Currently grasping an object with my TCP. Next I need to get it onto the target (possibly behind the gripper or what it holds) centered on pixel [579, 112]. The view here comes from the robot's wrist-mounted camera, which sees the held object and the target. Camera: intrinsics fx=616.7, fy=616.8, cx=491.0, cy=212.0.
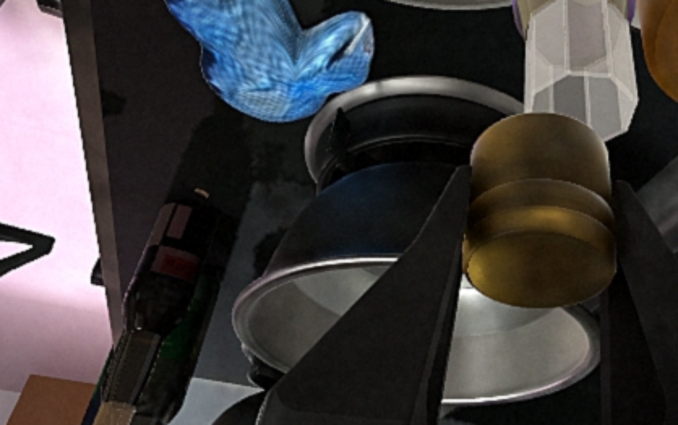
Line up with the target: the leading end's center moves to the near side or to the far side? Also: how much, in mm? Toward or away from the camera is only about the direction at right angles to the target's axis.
5.8 mm to the near side

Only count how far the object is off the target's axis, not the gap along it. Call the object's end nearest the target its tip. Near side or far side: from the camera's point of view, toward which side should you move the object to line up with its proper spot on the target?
Near side

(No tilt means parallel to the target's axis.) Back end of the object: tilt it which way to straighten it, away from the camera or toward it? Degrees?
Away from the camera, 3°

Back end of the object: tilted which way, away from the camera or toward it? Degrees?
Toward the camera, 3°
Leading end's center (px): (538, 160)
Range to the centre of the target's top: 15.7 cm
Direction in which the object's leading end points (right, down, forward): [0.05, -0.79, 0.61]
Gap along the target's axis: 10.2 mm
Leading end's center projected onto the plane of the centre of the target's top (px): (538, 129)
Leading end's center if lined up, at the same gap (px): (581, 143)
